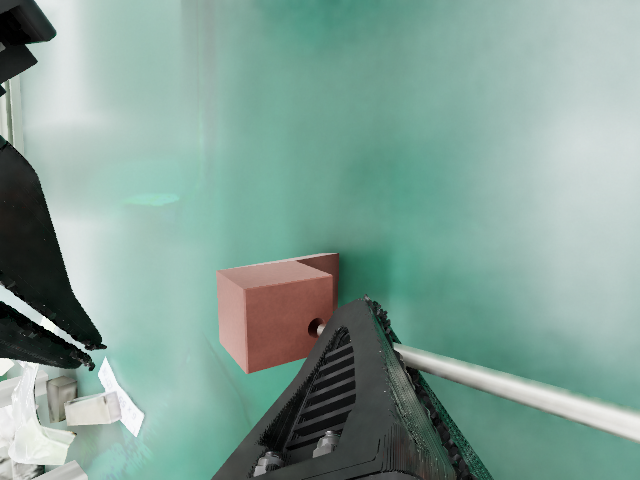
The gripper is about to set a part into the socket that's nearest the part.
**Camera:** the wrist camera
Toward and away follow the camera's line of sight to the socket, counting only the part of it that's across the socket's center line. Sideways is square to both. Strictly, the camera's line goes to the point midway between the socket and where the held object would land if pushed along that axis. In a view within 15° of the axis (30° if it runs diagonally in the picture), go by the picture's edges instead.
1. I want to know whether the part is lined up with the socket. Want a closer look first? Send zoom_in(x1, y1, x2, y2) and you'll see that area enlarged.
zoom_in(260, 270, 360, 370)
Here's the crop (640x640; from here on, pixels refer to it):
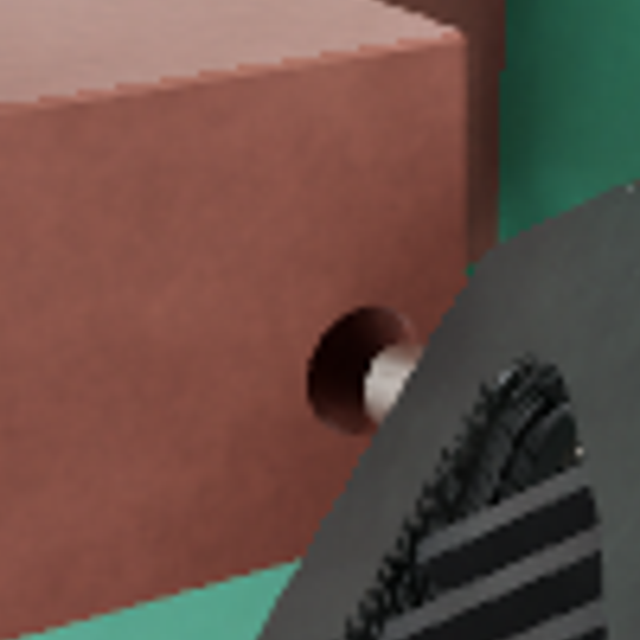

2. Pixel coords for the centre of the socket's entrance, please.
(364, 370)

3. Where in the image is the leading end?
(398, 386)

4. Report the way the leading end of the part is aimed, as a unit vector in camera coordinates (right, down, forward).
[-0.53, 0.04, 0.85]

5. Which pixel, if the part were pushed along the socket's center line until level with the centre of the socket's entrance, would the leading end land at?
(385, 378)

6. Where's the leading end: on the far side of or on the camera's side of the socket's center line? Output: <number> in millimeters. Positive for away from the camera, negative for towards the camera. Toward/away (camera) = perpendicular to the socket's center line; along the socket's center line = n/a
1.9

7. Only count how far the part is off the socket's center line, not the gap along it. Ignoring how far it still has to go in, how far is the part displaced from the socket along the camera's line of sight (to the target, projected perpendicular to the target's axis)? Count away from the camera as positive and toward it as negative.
+1.9 mm

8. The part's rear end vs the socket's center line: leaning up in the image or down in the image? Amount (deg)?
Unclear from this view: somewhere between 18° up and 10° down. A closer look or another angle would help.
